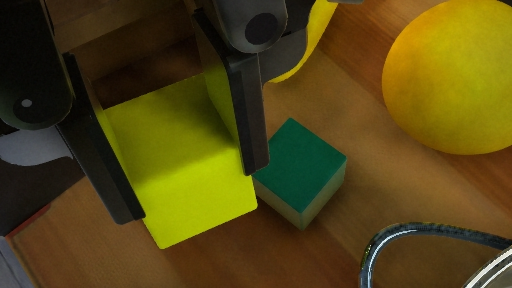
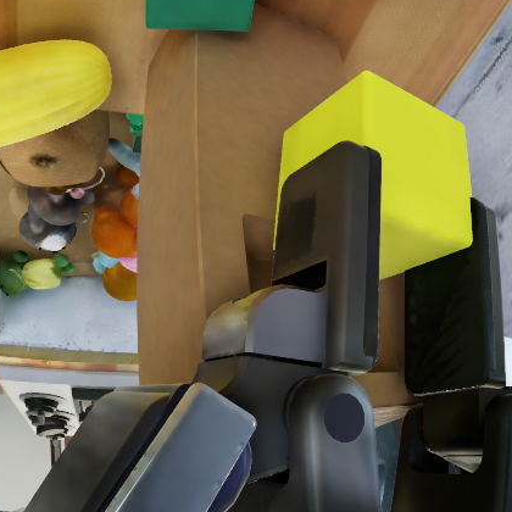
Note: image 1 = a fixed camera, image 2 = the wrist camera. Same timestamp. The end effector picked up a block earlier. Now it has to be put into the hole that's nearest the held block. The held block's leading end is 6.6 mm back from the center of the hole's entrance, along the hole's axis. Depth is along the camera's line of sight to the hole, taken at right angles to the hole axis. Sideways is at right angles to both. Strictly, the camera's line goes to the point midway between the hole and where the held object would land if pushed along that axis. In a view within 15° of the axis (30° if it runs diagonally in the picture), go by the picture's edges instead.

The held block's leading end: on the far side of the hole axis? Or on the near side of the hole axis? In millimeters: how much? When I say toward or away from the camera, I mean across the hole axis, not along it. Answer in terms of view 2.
Far side, 13.8 mm

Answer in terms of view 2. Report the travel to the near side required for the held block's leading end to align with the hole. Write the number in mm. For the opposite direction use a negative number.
13.8

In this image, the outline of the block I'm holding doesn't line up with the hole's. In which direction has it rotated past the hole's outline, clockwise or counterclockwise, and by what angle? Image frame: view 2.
Clockwise, 5°.

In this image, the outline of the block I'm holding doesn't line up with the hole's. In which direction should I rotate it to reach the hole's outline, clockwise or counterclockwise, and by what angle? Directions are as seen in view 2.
Counterclockwise, 5°.

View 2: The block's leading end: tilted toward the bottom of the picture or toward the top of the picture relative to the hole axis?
Up

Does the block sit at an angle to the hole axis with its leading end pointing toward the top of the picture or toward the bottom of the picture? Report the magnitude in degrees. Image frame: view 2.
Up, 11 degrees

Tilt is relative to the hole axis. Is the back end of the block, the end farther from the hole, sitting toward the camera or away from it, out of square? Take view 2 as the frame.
Toward the camera

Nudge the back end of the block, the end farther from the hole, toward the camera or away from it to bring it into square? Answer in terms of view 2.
Away from it

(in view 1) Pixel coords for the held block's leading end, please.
(167, 125)

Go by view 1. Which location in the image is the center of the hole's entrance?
(146, 68)

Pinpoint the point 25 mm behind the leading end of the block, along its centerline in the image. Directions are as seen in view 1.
(194, 189)

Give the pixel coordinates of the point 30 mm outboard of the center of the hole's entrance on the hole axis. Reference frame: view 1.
(190, 163)

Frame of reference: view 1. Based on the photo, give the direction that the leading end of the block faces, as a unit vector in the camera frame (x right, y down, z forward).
[-0.39, -0.69, 0.61]

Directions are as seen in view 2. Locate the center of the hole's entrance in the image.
(321, 295)

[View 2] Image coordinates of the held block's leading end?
(331, 207)

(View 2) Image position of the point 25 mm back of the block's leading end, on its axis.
(408, 166)

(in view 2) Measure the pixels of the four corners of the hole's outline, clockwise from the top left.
(241, 212), (366, 239), (400, 372), (260, 370)

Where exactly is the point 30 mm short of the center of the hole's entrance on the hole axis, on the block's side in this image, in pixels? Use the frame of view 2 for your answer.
(415, 224)

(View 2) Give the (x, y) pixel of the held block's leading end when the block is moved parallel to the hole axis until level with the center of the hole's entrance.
(315, 222)

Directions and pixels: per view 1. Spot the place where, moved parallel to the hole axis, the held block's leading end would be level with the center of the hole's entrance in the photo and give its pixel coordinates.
(159, 107)
